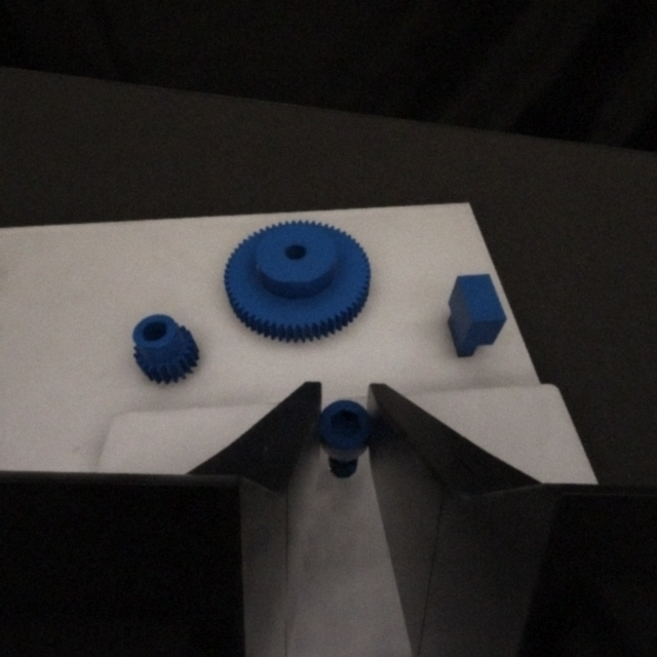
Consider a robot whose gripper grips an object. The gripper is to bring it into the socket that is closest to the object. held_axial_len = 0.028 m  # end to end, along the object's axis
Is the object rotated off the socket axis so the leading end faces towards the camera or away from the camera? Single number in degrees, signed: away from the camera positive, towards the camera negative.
-1

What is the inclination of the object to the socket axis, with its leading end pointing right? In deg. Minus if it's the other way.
0

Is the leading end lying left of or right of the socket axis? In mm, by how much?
0.3 mm right

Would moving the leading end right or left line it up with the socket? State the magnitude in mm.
0.3 mm left

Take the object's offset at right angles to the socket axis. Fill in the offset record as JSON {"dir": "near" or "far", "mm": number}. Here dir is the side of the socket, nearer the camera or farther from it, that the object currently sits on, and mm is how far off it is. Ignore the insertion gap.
{"dir": "near", "mm": 2.7}

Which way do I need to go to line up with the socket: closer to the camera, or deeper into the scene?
Deeper into the scene.
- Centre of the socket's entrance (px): x=342, y=463
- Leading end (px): x=343, y=463
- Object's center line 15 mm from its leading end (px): x=344, y=444
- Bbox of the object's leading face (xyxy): [329, 450, 357, 478]
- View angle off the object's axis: 19°
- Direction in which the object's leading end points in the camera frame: [0.01, 0.59, 0.81]
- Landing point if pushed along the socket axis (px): x=342, y=472
